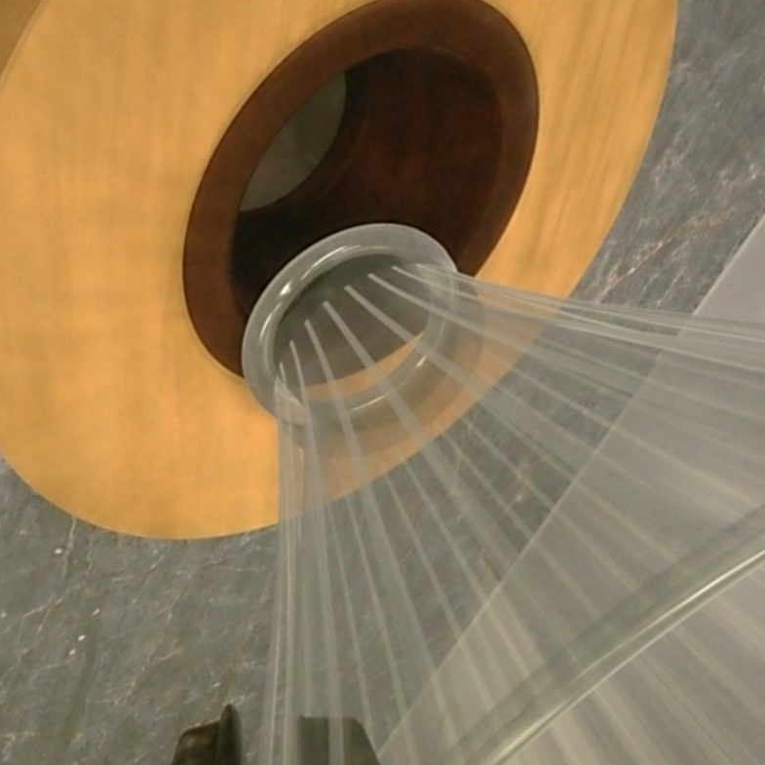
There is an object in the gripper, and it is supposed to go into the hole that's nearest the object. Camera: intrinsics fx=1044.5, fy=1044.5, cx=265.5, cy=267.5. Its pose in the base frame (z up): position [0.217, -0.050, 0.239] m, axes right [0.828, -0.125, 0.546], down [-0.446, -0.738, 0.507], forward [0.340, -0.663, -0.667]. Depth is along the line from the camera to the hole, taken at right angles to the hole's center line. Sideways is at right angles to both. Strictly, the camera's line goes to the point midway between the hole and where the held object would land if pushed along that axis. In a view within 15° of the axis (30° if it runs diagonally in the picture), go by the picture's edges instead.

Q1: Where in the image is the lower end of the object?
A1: [349, 324]
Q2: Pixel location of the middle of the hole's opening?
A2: [376, 206]
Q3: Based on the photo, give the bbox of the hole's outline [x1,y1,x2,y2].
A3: [235, 47, 502, 345]
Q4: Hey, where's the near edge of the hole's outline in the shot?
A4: [288, 123]
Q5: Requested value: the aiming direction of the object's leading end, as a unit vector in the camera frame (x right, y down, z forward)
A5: [-0.39, -0.51, 0.77]
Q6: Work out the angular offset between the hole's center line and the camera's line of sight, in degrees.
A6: 51
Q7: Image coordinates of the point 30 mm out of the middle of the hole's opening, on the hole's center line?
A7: [530, 323]
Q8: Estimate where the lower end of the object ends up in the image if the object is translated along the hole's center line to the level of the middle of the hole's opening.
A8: [328, 305]
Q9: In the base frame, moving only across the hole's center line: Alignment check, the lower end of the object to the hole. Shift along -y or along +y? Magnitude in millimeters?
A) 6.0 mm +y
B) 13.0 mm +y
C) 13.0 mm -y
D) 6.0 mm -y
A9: B
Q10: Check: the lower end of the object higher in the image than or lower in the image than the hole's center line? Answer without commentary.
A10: Lower
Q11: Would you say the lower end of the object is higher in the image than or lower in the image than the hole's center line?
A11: Lower
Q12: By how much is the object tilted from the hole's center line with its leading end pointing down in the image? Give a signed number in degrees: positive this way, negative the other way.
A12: -6
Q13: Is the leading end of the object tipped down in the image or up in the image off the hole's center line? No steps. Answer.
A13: Up
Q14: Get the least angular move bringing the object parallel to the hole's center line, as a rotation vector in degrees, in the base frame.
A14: [5, 10, 0]
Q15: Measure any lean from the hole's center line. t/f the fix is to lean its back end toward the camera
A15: false
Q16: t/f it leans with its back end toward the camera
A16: true
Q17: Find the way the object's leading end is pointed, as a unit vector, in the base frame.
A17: [0.17, -0.08, -0.98]
